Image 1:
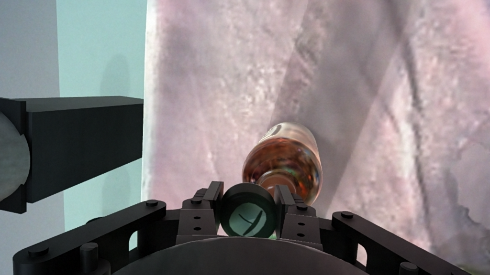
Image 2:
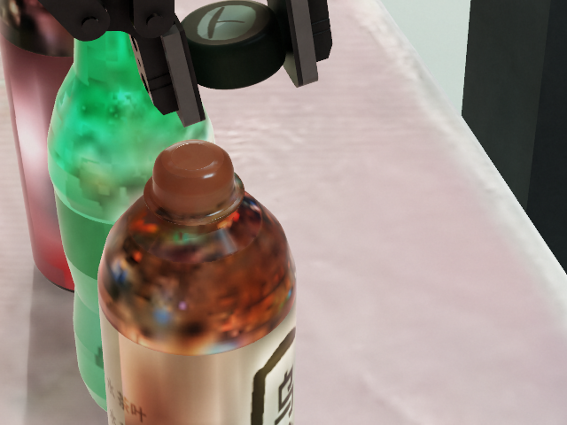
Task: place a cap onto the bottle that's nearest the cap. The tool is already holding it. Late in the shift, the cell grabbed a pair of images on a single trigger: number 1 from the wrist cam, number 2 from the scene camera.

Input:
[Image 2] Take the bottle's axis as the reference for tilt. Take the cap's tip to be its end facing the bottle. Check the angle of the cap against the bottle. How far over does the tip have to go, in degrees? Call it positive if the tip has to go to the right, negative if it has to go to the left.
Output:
-10°
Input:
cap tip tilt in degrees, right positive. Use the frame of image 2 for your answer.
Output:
10
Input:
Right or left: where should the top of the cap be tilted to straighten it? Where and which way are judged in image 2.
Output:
right
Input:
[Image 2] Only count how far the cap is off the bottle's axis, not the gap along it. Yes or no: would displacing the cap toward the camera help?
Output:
No
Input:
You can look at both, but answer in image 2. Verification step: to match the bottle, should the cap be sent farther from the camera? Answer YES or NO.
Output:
YES
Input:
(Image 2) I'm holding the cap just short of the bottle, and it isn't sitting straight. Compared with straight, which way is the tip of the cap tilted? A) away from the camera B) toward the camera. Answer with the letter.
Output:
B
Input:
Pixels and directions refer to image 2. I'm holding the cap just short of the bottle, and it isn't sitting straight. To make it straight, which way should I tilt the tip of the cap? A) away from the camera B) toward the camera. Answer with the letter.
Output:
A
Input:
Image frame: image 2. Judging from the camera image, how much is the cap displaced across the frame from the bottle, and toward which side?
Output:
15 mm toward the right
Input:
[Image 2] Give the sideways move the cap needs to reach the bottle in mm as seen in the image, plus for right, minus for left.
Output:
-15 mm
